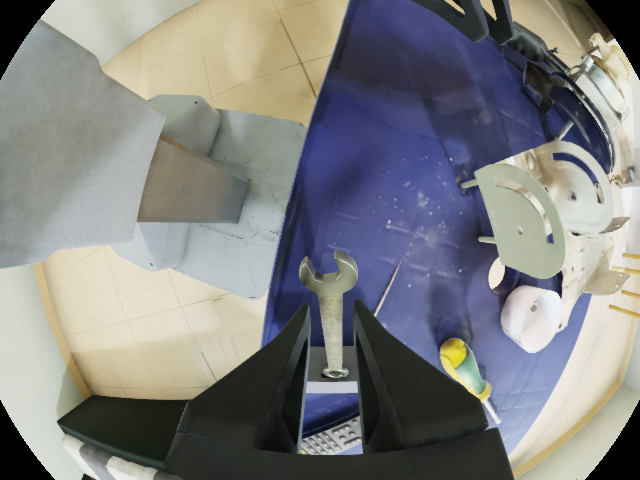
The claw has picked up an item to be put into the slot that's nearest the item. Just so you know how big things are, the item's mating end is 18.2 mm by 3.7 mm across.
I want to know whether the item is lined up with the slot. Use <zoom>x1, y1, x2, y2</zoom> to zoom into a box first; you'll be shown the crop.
<zoom>290, 300, 390, 400</zoom>
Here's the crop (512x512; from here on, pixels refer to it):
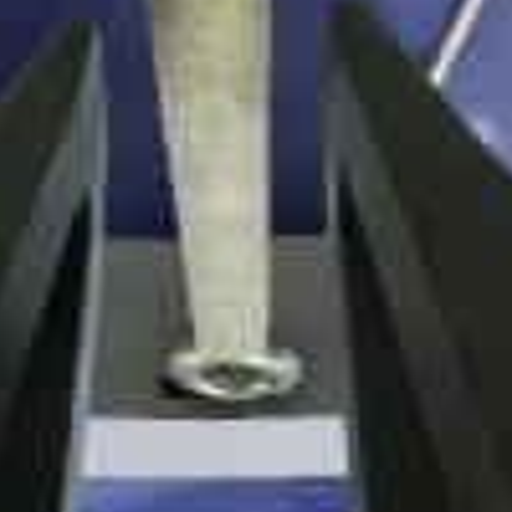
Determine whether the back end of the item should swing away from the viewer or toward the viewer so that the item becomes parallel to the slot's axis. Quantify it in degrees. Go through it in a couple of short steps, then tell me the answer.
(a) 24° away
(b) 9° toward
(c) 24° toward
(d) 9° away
If it were straight, the item would be seen about 29° from end-on
It's seen about 20° from end-on
Its back end leans 29 - 20 = 9° toward the viewer, so its leading end points away from the viewer
Final answer: d
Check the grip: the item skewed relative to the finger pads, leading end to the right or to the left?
right
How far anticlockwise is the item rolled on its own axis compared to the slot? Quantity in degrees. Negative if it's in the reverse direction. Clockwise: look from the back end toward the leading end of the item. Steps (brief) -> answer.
Across its leading end, its midline runs from [201, 389] to [269, 390]
Matched to the slot, that would run from [200, 390] to [269, 389]
So it's rolled about 2° clockwise
Final answer: -2
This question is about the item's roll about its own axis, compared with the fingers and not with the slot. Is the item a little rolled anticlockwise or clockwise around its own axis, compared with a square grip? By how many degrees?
clockwise, 3°
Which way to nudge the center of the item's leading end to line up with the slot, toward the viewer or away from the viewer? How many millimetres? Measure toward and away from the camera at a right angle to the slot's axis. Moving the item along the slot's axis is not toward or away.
away, 2.2 mm
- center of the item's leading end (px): [235, 389]
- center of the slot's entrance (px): [222, 385]
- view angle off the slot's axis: 29°
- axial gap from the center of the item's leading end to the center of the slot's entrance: 2.4 mm
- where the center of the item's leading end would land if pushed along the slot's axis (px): [235, 397]
